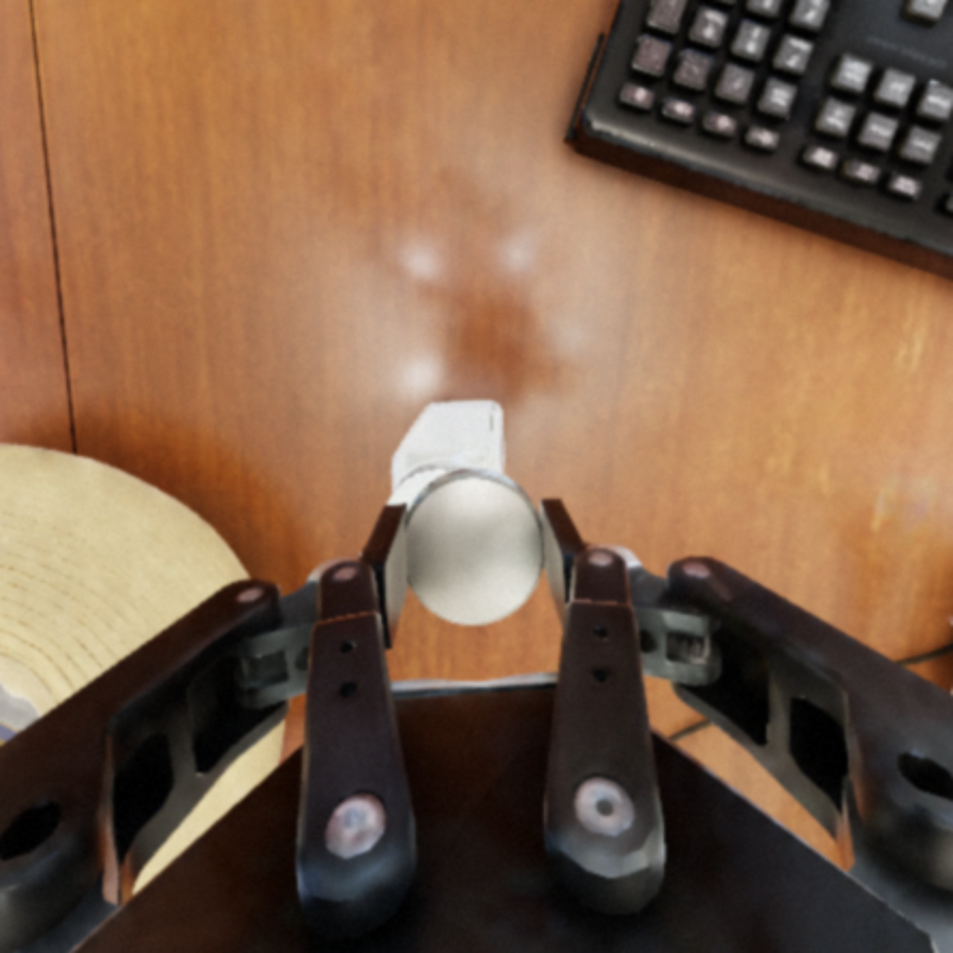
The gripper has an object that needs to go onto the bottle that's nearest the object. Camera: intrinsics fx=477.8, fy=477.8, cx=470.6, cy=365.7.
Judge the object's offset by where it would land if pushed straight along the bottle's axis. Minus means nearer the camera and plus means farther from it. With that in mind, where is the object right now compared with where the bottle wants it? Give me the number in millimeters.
-3 mm
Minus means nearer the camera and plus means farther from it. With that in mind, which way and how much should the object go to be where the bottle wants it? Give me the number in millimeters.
+3 mm
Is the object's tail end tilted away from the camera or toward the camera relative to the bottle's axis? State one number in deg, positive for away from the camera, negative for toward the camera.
-16.8
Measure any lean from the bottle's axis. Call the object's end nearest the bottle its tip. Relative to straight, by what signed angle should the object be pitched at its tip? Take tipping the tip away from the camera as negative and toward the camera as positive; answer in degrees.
+16.8°
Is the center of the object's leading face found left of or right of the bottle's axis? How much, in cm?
right, 1.1 cm
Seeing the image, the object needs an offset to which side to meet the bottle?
The left
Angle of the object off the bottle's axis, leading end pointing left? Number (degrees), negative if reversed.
0.5
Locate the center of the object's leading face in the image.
(472, 539)
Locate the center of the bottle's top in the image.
(440, 531)
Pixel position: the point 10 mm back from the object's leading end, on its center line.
(473, 547)
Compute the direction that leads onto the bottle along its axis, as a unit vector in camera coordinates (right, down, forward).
[0.06, -0.15, 0.99]
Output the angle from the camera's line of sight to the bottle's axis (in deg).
28.8°
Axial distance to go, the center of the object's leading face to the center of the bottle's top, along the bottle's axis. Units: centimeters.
0.7 cm
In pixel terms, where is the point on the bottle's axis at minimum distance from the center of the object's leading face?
(437, 542)
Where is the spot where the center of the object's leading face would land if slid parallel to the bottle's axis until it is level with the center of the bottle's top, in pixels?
(474, 529)
